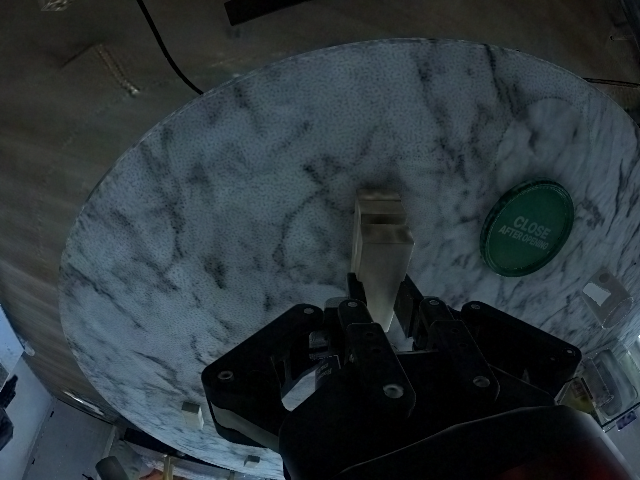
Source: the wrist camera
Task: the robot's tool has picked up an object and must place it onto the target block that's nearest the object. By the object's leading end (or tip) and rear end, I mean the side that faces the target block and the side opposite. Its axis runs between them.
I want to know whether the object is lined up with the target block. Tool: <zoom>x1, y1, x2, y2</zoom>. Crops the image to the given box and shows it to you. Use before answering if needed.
<zoom>270, 180, 460, 370</zoom>
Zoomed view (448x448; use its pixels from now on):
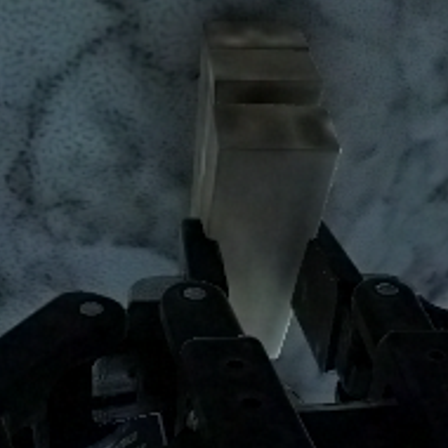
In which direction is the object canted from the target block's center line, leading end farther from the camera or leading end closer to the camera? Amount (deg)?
5 degrees closer
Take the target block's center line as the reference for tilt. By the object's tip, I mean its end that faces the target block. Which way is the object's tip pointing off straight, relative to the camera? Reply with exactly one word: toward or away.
toward
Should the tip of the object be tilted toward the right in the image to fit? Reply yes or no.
no
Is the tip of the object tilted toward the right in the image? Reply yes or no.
yes
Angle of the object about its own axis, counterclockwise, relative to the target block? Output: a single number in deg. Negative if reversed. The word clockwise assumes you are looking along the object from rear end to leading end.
-1
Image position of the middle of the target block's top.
(253, 211)
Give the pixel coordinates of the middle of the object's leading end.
(247, 226)
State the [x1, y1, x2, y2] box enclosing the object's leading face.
[184, 101, 327, 317]
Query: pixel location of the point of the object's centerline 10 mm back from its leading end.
(252, 257)
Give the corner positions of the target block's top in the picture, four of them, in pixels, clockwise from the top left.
(213, 78), (326, 79), (281, 311), (193, 313)
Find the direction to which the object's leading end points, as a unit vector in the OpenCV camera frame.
[0.01, -0.64, 0.77]
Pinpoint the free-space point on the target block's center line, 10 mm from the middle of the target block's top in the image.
(259, 238)
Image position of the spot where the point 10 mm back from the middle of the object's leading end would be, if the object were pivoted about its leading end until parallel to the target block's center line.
(253, 254)
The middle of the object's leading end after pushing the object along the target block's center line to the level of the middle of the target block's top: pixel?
(244, 213)
